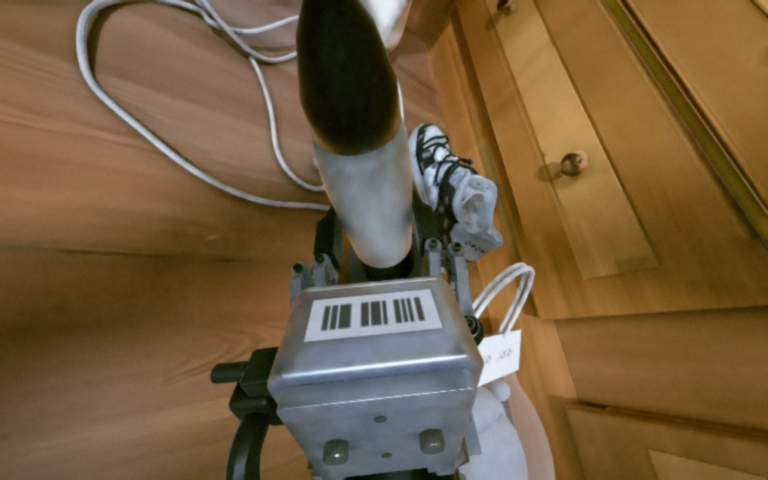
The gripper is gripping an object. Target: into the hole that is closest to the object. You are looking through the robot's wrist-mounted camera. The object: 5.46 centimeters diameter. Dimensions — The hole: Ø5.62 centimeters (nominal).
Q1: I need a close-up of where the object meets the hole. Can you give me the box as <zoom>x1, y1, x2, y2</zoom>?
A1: <zoom>210, 0, 550, 340</zoom>
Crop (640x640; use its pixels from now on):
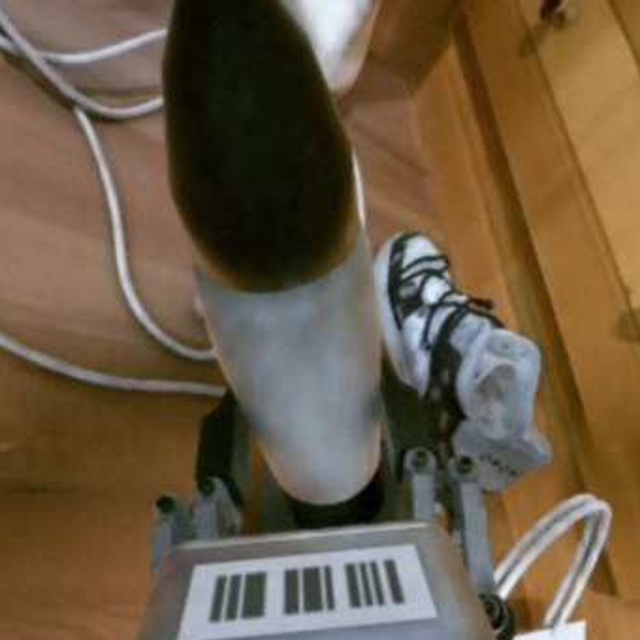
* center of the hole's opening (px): (333, 489)
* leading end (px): (325, 456)
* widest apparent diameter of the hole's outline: 102 px
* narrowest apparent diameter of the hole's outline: 92 px
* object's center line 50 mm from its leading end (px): (312, 401)
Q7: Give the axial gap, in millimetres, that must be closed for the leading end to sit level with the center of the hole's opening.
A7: Unclear from this far: about 10 to 36 mm. A closer look would settle it.
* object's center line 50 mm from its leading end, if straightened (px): (312, 399)
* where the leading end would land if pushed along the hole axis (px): (330, 481)
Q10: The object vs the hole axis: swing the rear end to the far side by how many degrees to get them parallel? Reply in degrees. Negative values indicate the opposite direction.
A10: 1
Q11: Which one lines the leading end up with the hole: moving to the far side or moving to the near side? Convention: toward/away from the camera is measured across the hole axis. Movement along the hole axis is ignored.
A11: near side
